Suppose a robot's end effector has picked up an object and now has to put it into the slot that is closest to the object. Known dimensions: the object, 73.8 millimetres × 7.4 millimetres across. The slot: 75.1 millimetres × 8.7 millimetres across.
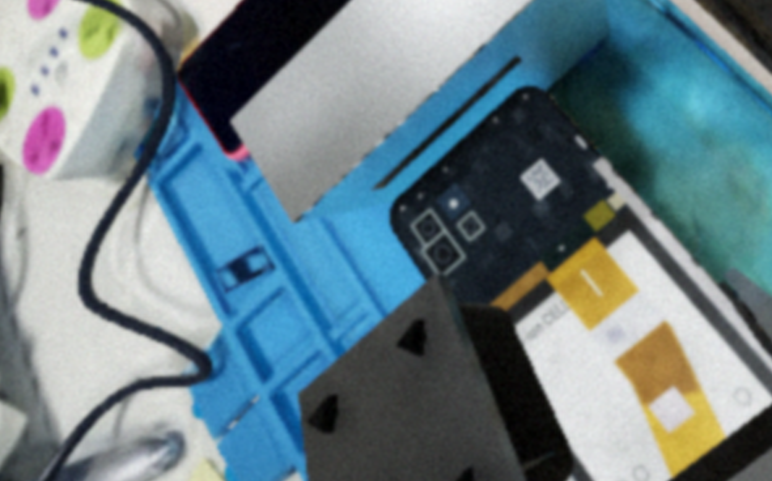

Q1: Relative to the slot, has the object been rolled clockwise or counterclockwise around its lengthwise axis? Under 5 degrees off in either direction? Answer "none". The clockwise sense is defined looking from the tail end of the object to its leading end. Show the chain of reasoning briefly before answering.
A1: Across its leading end, its midline runs from (392,204) to (524,84)
Matched to the slot, that would run from (393,204) to (524,84)
So it's rolled about 0°
So: none

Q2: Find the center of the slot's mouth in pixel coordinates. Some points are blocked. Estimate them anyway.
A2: (446,124)

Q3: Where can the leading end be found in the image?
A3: (457,145)

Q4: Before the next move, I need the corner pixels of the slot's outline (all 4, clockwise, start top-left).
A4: (370,190), (516,54), (522,59), (383,188)

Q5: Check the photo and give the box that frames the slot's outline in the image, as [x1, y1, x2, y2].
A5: [370, 54, 522, 190]

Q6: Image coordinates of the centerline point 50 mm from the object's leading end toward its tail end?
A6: (547,261)

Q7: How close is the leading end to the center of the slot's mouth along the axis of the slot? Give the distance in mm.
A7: 10.5 mm

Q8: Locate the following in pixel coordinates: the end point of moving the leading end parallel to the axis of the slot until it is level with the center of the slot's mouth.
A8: (440,124)

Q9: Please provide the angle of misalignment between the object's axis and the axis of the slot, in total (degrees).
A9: 0 degrees
